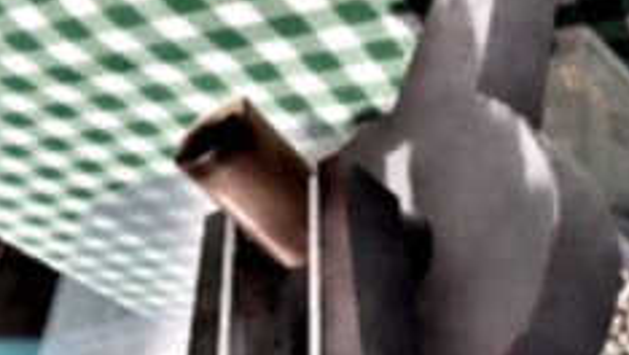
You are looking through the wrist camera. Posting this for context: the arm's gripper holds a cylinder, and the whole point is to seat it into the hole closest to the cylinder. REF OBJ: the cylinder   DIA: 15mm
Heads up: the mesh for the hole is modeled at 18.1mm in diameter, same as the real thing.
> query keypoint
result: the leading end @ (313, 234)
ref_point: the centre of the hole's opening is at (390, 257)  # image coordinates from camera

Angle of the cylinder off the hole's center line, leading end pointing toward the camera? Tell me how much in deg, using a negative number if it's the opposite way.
7

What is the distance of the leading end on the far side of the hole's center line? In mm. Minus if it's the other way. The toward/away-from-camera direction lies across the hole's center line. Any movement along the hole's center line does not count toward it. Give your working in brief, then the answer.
Leading end at (313, 234), hole at (390, 257)
Gap along the axis ≈ 12.0 mm
Pushed straight in, it lands at (361, 260)
Its miss has a component of 24.0 px away from the camera
Scale that way ≈ 3.89 px/mm
Offset = 24.0 / 3.89 = 6.2 mm
So: 6.2

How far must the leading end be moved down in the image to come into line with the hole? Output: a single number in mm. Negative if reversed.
-2.9

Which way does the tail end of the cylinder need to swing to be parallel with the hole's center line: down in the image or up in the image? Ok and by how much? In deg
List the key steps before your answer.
Leading end at (313, 234)
20 mm back along its center line: (233, 154)
If it were straight, that would be at (221, 184)
The difference has a component of 31.8 px up in the image
At about 6.53 px/mm, that's 31.8 / 6.53 = 4.9 mm
Its tail end leans asin(4.9 / 20) = 14° that way, so its leading end points down in the image
So: 14° down
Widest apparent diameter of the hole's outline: 107 px
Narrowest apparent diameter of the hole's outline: 73 px
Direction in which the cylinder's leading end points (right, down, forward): [0.60, 0.62, 0.51]
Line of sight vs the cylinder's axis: 61°
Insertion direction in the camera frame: [0.68, 0.38, 0.63]
